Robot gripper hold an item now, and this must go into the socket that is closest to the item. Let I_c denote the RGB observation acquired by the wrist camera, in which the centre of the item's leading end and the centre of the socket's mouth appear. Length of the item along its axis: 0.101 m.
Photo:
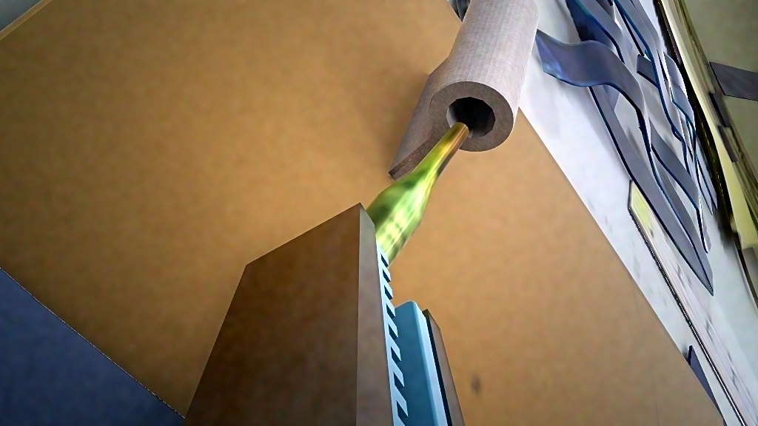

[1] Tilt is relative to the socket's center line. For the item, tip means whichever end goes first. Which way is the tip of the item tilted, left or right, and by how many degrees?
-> Right, 12 degrees
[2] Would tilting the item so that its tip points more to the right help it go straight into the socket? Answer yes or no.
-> no
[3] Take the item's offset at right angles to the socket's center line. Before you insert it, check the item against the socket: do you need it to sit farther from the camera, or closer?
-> Closer
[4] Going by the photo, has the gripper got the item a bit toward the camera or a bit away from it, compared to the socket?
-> A bit away from the camera, 1.3 mm.
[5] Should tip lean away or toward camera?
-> toward
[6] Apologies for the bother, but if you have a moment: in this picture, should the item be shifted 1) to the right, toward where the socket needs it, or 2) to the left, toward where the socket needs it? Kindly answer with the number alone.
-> 1
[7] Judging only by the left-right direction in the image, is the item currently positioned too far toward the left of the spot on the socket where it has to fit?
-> Yes
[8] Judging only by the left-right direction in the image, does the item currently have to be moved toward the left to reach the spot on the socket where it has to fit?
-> No
